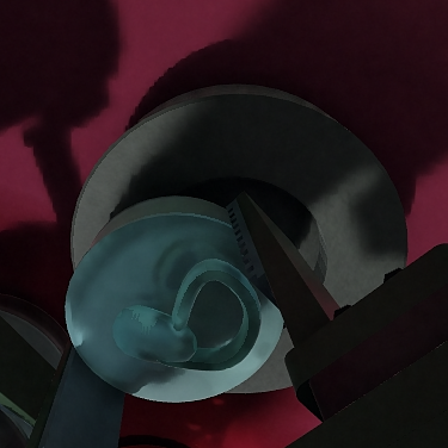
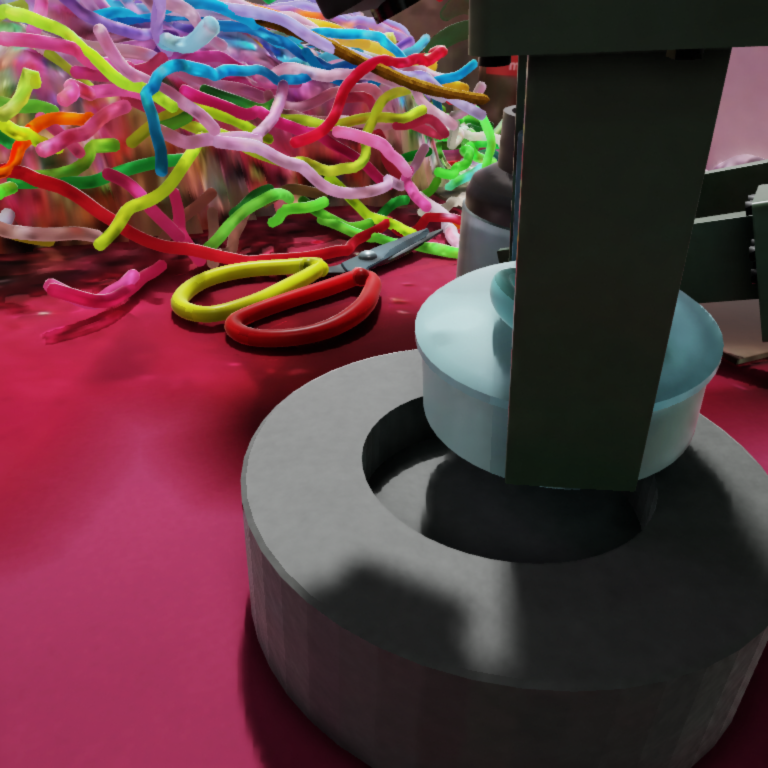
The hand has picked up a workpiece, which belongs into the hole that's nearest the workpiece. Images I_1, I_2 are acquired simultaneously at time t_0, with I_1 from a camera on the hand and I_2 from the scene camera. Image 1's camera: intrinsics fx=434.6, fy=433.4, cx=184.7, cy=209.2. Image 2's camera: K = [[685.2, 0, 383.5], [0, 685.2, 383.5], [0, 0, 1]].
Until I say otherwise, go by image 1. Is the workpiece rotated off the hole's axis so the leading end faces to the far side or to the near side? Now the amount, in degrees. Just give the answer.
Far side, 1°
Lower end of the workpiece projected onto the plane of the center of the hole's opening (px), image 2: (549, 425)
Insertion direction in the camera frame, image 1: [0.10, -0.36, 0.93]
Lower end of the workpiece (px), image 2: (554, 402)
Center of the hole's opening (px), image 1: (232, 264)
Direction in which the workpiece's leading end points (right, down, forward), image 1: [-0.02, -0.35, 0.94]
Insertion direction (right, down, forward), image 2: [-0.03, 0.87, 0.49]
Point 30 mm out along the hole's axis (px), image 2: (523, 342)

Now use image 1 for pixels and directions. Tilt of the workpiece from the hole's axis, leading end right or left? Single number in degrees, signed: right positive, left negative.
-7

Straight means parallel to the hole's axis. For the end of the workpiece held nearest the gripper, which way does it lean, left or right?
right
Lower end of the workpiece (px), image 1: (175, 280)

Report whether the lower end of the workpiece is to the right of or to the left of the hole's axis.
Left

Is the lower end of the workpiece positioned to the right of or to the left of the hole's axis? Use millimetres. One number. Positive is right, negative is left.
-19
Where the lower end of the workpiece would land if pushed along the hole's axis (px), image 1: (177, 270)
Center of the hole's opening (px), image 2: (506, 459)

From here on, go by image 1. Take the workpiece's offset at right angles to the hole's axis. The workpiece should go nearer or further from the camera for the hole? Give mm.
Nearer, 5 mm.
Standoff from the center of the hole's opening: 7 mm
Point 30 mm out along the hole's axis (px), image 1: (232, 313)
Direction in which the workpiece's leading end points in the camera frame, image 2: [0.05, 0.83, 0.56]
